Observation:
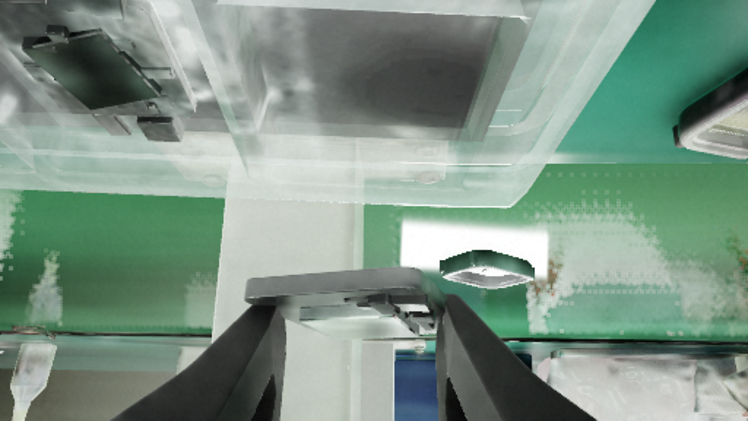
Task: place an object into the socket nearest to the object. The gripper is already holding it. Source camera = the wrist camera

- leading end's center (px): (365, 298)
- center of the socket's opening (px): (370, 119)
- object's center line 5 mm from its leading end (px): (364, 327)
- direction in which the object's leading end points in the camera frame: [0.01, -0.94, 0.35]
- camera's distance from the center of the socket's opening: 12.3 cm
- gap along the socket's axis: 3.42 cm
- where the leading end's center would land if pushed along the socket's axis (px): (370, 126)

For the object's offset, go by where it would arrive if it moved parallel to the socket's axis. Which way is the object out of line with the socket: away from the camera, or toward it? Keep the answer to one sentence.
It is out of line away from the camera.

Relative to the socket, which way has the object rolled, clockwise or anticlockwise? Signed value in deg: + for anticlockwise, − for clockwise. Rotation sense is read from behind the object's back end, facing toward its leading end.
21

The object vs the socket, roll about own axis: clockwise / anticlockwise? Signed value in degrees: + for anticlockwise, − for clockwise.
21

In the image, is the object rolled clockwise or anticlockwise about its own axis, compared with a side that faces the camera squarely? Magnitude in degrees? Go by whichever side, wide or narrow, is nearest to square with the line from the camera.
20° anticlockwise

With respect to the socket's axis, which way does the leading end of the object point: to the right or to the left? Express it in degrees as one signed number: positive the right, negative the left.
-1

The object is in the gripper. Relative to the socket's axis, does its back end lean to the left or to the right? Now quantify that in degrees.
1° right

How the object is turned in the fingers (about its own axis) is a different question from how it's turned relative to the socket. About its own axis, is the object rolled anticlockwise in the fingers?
yes

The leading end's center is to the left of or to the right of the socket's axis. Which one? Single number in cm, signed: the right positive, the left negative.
0.01
